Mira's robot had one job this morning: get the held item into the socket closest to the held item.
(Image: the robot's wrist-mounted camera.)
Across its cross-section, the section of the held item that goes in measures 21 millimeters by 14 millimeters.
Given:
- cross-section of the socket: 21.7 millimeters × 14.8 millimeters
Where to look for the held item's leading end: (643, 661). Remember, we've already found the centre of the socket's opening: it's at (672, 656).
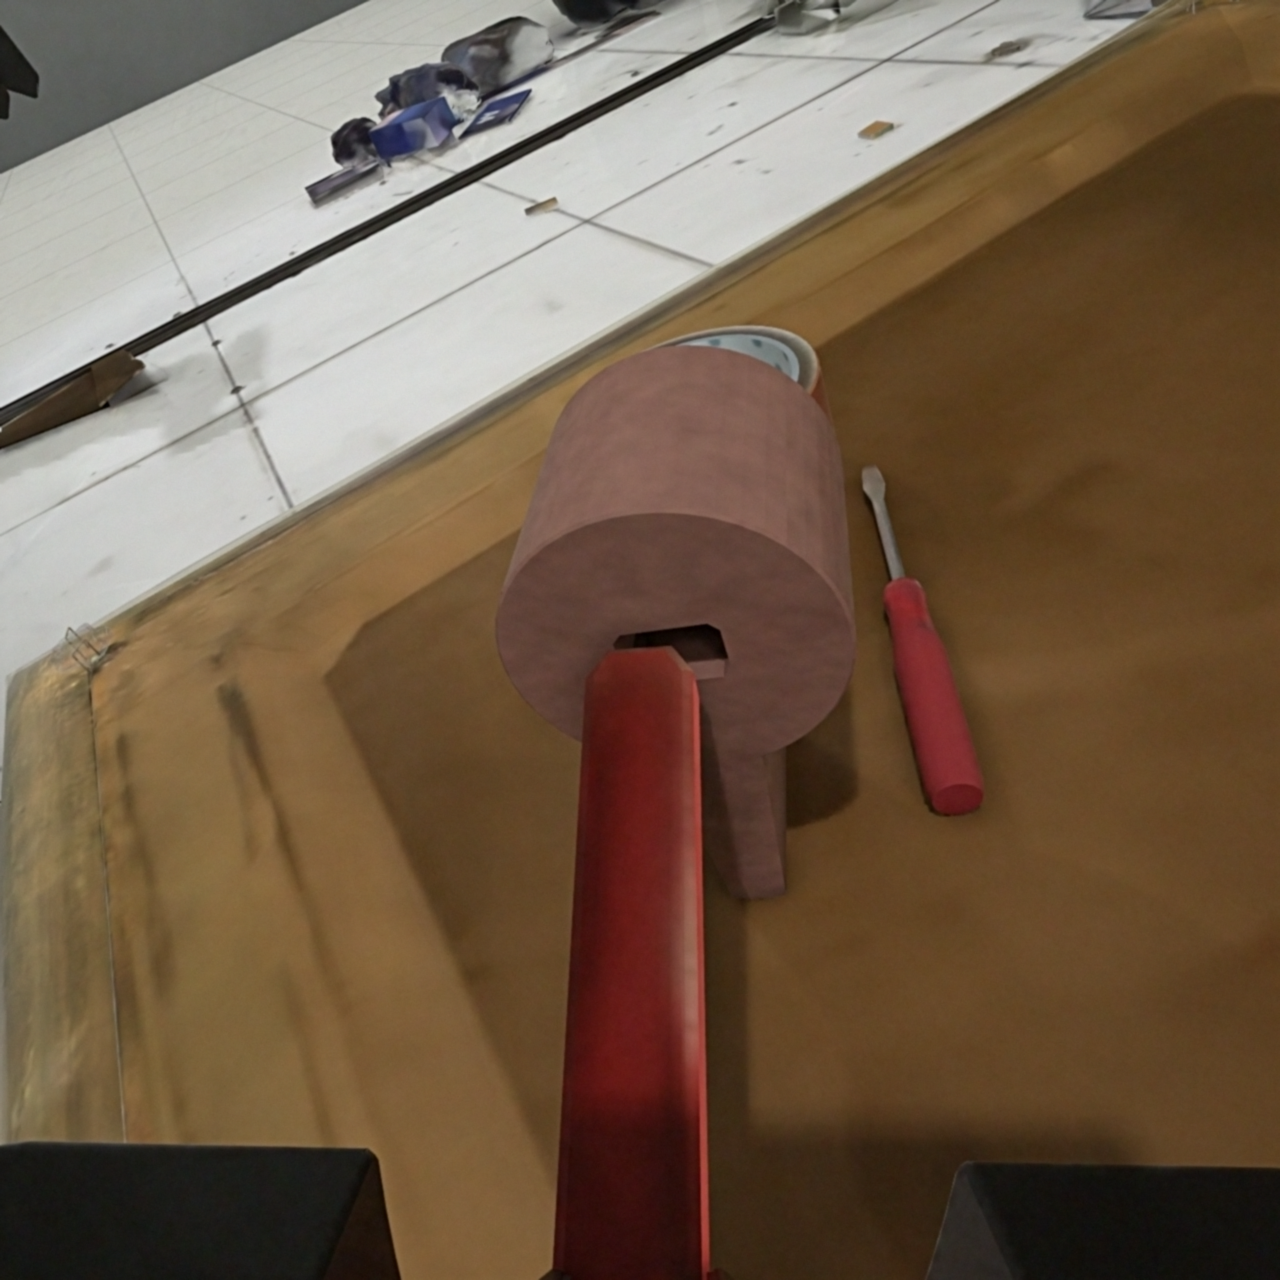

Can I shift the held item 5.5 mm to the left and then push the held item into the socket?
Not yet. That move goes the wrong way. Swing the held item's tail end 5 degrees to the left and 13 degrees nearer to the camera, pivoting on its leading end. Roll it 8 degrees anticlockwise, as seen from its tail end. Shift the held item 5.5 mm to the right. Then slide it straight in.

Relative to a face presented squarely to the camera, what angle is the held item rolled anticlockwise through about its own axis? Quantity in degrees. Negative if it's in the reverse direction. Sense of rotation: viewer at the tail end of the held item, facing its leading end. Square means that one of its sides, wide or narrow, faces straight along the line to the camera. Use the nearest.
+10

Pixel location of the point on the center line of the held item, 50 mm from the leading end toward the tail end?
(636, 913)

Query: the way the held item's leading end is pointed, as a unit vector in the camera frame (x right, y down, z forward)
[0.03, -0.84, 0.55]

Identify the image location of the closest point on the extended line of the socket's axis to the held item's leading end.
(671, 664)
